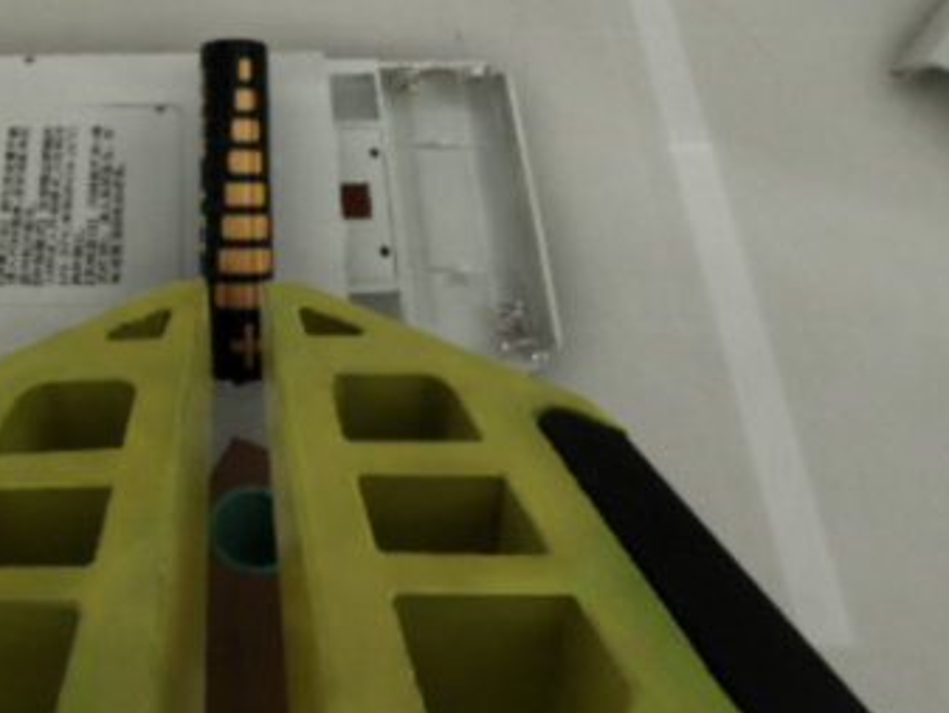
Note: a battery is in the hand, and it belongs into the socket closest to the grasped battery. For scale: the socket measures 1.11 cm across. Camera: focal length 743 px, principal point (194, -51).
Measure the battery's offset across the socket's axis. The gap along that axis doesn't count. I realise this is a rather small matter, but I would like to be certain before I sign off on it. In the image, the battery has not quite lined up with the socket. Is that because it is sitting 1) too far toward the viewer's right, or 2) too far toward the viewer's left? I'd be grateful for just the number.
2
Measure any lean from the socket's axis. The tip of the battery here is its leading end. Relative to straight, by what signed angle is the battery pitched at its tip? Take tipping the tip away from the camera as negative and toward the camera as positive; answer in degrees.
+24°
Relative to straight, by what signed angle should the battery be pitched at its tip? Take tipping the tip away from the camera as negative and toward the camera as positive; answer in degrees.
-24°
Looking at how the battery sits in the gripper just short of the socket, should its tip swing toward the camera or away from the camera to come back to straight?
Its tip should swing 24° away from the camera.
